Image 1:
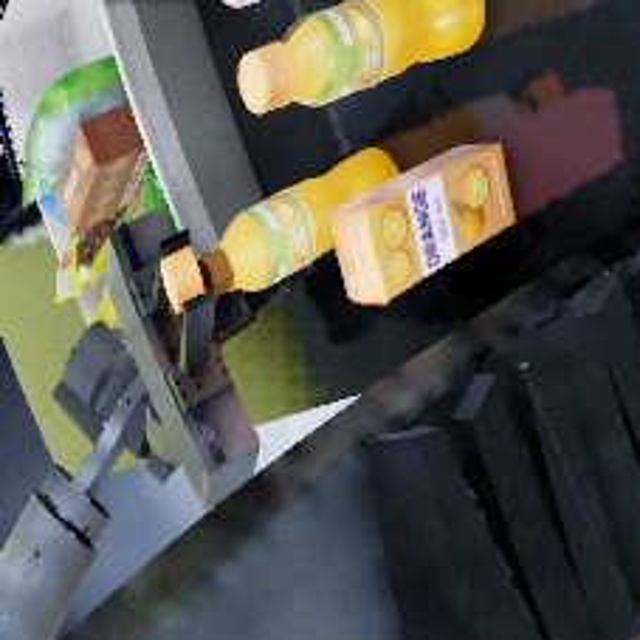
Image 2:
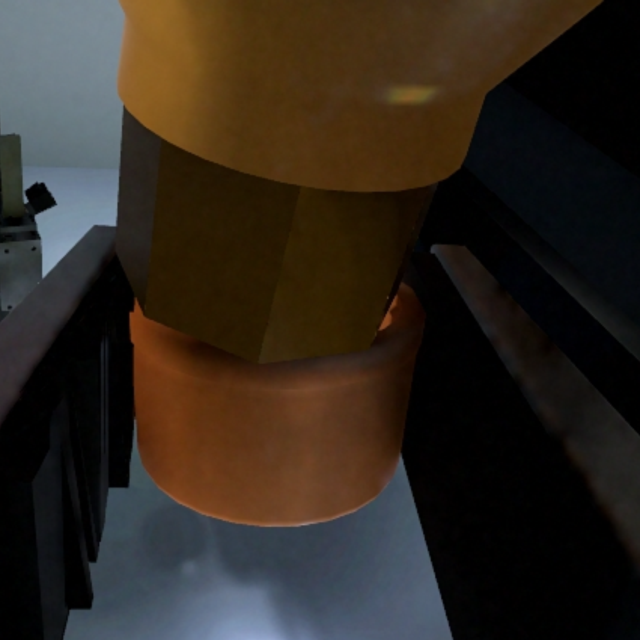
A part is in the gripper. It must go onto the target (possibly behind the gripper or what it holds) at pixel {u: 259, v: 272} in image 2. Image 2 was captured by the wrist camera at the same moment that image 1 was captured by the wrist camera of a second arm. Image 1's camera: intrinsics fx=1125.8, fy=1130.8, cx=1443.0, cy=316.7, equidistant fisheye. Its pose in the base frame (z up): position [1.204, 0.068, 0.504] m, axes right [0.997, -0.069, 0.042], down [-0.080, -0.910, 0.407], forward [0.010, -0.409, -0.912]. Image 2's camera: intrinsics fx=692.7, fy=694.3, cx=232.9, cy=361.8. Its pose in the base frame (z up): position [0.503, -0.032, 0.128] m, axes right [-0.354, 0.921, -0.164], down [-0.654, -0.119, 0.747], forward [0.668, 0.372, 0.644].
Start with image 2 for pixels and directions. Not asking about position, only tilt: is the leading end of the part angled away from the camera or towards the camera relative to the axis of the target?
away
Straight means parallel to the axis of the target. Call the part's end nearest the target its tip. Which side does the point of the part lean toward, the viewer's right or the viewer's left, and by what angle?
The viewer's left, 11°
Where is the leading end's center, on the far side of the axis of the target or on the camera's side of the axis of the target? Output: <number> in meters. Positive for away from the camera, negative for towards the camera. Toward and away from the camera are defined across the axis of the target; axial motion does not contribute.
0.0074
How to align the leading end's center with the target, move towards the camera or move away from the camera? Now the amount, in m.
towards, 0.0074 m
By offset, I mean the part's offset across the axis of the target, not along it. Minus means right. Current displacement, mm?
-1.9 mm
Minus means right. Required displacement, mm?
1.9 mm
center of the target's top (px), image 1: [203, 279]
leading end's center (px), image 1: [195, 273]
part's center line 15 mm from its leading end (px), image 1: [174, 284]
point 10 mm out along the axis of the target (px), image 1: [191, 286]
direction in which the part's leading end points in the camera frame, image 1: [0.26, -0.38, 0.89]
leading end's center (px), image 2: [274, 295]
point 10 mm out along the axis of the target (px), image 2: [240, 355]
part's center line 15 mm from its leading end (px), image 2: [268, 419]
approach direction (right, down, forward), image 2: [0.16, -0.75, -0.64]
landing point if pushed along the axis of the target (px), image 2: [288, 237]
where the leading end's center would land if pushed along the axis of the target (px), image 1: [204, 268]
